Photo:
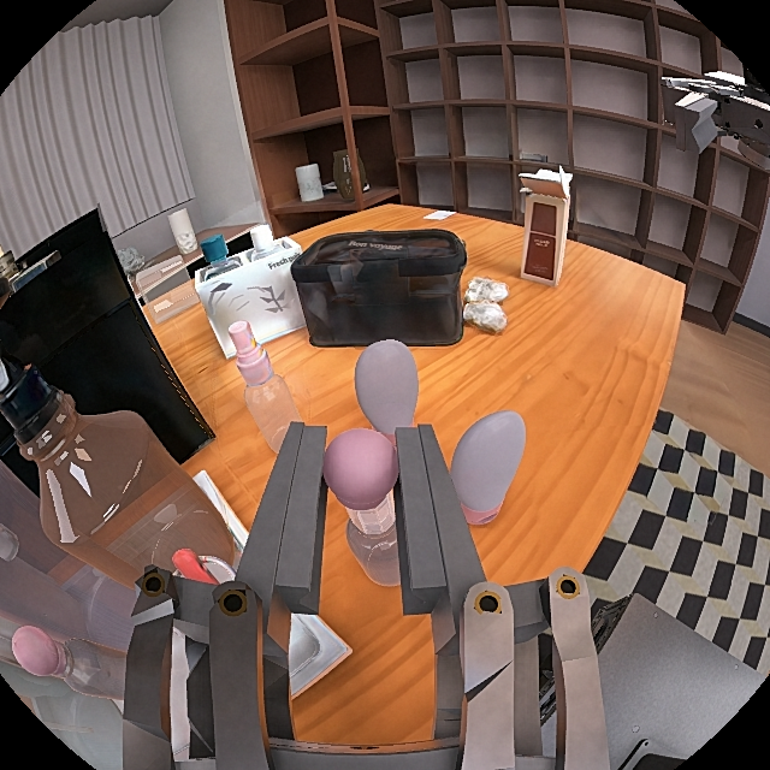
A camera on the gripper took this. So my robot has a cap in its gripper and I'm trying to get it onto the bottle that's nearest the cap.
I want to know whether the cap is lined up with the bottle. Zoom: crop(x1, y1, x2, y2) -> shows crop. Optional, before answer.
crop(300, 410, 430, 540)
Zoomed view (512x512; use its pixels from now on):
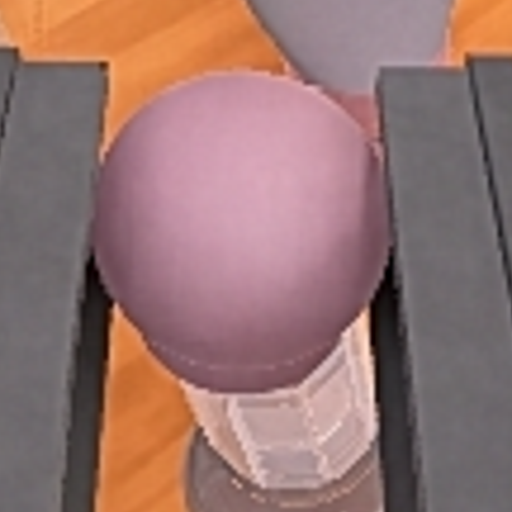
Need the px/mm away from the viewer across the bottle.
9.2
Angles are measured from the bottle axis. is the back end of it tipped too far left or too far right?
right
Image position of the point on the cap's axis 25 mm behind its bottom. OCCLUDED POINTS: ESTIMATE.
(242, 126)
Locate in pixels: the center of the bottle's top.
(262, 319)
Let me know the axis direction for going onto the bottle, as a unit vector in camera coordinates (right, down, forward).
[0.11, 0.73, 0.67]
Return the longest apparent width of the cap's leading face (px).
211 px
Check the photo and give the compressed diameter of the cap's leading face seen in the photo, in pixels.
172 px
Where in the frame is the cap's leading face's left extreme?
(136, 327)
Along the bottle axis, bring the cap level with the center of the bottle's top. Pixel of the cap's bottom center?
(245, 320)
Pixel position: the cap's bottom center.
(240, 306)
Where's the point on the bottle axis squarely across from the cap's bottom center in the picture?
(258, 304)
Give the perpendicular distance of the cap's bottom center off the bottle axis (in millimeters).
1.7 mm
